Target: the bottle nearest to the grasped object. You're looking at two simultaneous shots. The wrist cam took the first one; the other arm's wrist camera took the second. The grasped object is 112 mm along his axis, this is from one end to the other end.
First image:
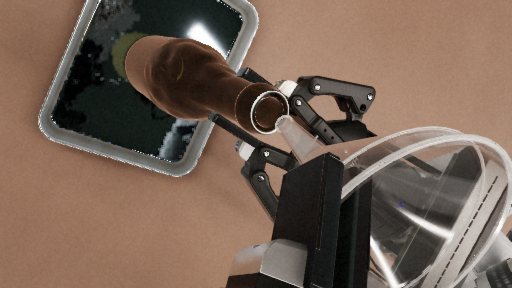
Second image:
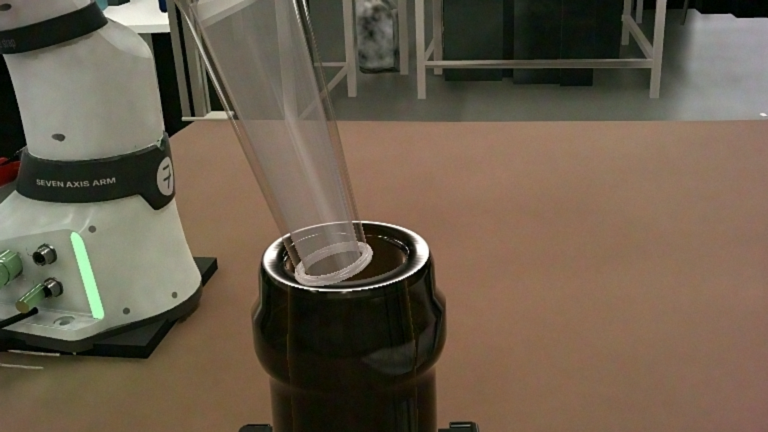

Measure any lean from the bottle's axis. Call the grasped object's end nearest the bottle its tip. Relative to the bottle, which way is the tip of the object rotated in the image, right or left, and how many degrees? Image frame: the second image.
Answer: Right, 14 degrees
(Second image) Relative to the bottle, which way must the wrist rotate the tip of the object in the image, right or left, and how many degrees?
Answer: Left, 14 degrees
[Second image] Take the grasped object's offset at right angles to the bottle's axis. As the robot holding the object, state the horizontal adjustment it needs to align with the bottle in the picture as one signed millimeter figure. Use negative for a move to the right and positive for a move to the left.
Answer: -1.9 mm
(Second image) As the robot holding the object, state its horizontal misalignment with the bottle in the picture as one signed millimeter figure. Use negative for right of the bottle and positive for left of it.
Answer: +1.9 mm
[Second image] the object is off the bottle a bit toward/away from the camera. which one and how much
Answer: toward, 11.0 mm
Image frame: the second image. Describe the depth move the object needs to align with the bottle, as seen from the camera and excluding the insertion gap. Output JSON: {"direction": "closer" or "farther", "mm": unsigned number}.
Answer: {"direction": "farther", "mm": 11.0}
